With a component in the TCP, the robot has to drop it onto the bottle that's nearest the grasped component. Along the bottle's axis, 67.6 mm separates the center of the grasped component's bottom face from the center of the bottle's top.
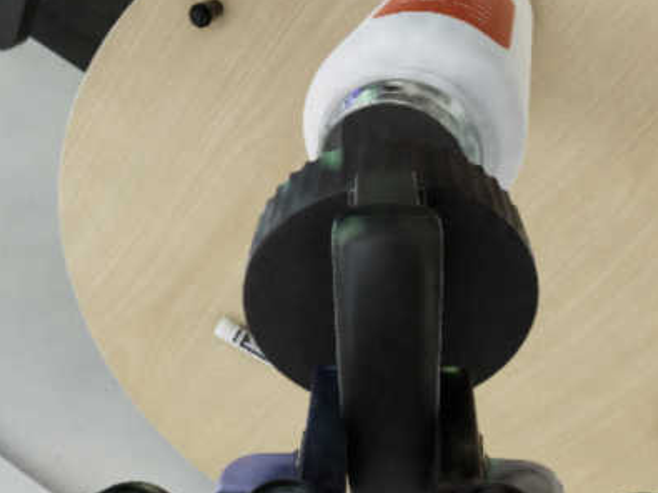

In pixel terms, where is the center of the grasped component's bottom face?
(389, 259)
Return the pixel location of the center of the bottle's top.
(392, 175)
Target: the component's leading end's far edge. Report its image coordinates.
(346, 352)
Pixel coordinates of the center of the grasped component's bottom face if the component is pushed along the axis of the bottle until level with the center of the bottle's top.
(433, 149)
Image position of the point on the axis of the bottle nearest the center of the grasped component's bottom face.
(336, 287)
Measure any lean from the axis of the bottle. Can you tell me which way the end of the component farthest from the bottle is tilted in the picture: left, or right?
Right
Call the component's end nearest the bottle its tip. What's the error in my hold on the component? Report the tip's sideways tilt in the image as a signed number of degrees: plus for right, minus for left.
-13°
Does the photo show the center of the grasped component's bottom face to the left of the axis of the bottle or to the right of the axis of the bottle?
right
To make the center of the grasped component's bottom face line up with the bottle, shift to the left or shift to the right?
left
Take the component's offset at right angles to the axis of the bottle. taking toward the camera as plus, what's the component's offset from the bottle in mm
+15.5 mm
